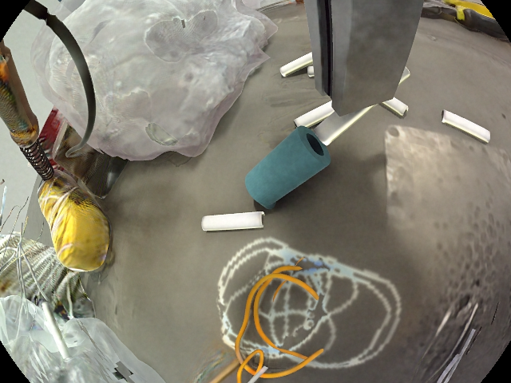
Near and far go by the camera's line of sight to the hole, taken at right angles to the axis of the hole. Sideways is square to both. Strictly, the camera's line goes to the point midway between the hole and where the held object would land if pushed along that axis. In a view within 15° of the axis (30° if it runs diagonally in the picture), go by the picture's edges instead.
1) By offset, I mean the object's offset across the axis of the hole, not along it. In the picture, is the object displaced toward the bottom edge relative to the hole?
No
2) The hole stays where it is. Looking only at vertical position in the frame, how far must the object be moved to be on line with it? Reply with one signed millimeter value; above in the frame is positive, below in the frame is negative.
-0.8 mm
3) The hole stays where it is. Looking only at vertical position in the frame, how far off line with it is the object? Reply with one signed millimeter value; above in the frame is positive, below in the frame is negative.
+0.8 mm
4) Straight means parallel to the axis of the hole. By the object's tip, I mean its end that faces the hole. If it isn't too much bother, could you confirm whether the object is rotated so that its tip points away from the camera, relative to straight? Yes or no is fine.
No
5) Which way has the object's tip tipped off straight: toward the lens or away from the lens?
Toward the lens, by 8°.
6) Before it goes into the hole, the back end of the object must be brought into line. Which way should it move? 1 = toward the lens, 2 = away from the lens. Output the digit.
1
